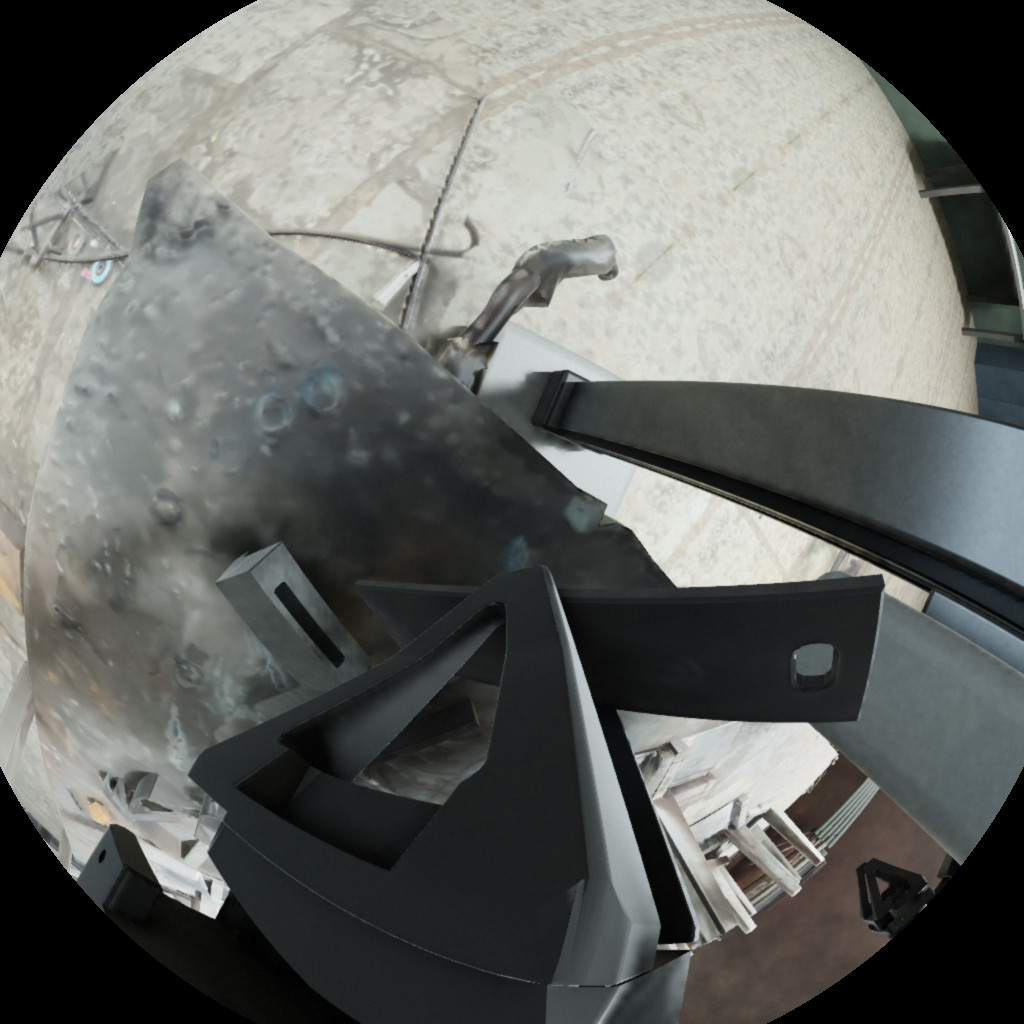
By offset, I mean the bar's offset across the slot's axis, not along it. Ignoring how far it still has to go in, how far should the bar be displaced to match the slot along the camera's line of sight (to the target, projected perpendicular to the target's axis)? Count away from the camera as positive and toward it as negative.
-14 mm

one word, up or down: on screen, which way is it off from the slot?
down

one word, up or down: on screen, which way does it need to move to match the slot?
up

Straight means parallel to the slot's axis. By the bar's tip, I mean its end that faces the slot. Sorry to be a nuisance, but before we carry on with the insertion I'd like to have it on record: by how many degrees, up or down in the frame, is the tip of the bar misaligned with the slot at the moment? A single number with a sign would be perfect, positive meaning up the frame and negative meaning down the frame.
+10°

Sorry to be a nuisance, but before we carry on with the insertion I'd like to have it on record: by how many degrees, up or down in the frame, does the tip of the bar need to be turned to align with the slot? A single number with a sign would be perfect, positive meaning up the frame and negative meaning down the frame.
-10°

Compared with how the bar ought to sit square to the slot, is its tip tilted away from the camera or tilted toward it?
Away from the camera

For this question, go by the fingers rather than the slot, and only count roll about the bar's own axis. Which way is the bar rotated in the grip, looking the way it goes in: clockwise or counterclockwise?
clockwise
